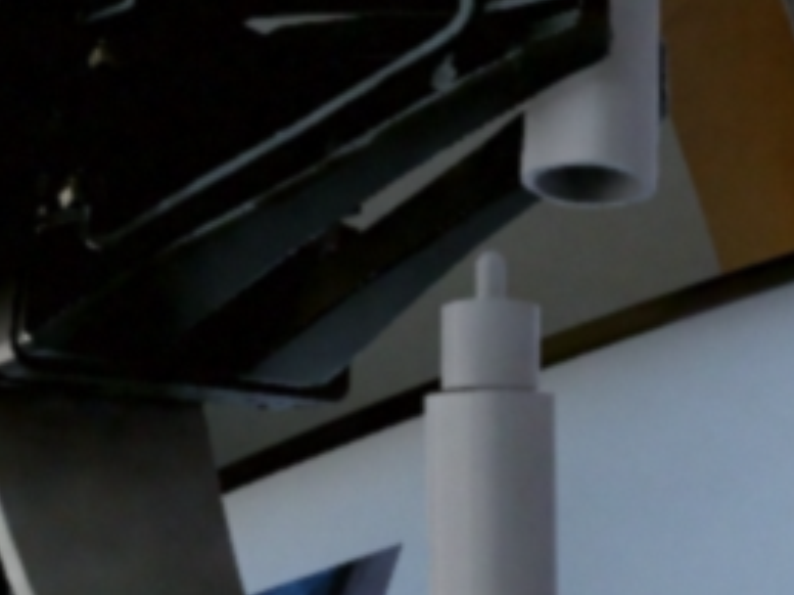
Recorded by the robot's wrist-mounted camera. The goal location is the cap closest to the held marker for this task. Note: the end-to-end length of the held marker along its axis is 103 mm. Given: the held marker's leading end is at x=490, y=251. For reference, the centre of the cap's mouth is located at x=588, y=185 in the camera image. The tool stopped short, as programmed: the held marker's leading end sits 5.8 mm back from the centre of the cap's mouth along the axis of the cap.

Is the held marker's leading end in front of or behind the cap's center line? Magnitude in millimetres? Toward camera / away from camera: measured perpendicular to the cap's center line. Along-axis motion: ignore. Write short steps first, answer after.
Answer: Leading end at x=490, y=251, cap at x=588, y=185
Gap along the axis ≈ 5.8 mm
Pushed straight in, it lands at x=494, y=201
Its miss has a component of 21.9 px away from the viewer
Scale that way ≈ 3.25 px/mm
Offset = 21.9 / 3.25 = 6.7 mm
=> behind, 6.7 mm
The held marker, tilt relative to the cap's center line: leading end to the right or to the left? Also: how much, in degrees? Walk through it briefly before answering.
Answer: Leading end at x=490, y=251
30 mm back along its center line: x=493, y=530
If it were straight, that would be at x=474, y=530
The difference has a component of 18.5 px to the right
At about 9.39 px/mm, that's 18.5 / 9.39 = 2.0 mm
Its rear end leans asin(2.0 / 30) = 4° that way, so its leading end points to the left
=> left, 4°
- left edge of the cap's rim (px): x=533, y=181
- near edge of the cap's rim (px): x=593, y=164
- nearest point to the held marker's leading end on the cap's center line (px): x=586, y=239
